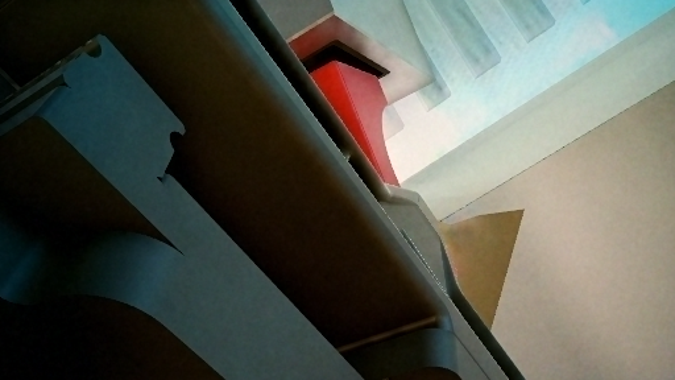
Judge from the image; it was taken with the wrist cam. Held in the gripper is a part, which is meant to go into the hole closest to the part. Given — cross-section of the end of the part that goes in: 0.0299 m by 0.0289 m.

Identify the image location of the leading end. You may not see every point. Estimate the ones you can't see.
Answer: (310, 92)

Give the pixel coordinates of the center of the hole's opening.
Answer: (311, 88)

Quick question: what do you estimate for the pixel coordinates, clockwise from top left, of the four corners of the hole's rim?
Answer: (232, 103), (333, 44), (384, 73), (294, 122)

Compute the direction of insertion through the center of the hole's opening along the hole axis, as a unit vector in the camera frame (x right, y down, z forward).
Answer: [-0.32, -0.92, 0.24]

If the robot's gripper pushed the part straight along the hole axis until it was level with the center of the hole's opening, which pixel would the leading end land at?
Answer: (308, 86)

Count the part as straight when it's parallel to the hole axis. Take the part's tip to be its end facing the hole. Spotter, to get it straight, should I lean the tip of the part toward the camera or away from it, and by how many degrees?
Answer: Away from the camera, 5.6°

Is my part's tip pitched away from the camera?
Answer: No.

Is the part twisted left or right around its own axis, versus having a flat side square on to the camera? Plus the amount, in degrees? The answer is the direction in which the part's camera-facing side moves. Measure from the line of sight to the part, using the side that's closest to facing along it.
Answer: left, 22.5 deg

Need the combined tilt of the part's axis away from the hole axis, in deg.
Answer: 5.9 deg
